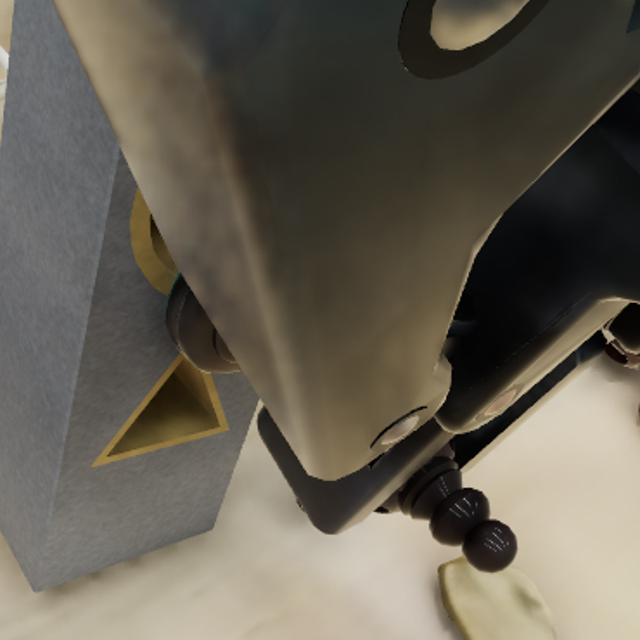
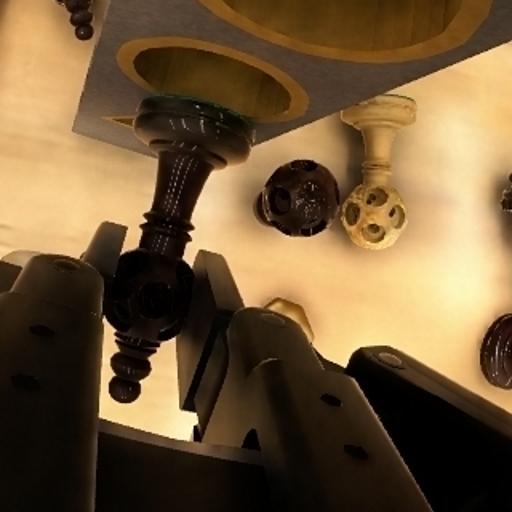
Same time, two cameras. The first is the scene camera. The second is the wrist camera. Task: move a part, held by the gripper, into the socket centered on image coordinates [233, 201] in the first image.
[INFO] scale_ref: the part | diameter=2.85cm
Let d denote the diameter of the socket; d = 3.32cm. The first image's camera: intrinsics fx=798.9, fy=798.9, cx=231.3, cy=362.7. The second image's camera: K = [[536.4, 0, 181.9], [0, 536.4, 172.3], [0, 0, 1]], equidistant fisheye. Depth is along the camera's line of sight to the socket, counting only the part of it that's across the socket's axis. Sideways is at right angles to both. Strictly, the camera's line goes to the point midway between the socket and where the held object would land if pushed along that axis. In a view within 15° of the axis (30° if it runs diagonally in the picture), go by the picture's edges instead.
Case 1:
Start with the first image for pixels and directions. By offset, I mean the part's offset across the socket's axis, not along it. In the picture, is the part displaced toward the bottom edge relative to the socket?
Yes
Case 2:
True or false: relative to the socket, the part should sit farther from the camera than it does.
False
